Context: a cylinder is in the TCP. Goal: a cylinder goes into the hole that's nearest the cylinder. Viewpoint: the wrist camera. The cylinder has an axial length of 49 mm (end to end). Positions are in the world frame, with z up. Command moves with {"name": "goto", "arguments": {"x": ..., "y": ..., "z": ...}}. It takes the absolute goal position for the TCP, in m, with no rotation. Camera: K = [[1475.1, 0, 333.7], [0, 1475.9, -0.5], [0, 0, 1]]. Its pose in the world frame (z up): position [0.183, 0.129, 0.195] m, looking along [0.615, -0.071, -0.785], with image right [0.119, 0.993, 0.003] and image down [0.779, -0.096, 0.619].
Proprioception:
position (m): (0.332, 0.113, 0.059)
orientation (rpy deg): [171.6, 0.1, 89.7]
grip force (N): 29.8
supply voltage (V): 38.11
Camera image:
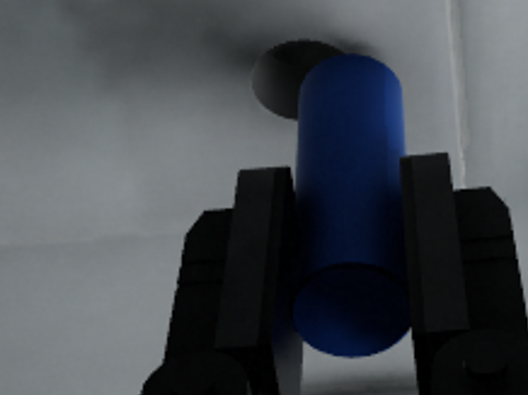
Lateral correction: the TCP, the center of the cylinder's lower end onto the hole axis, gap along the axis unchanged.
{"name": "goto", "arguments": {"x": 0.331, "y": 0.106, "z": 0.059}}

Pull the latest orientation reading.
[171.6, 0.1, 89.7]
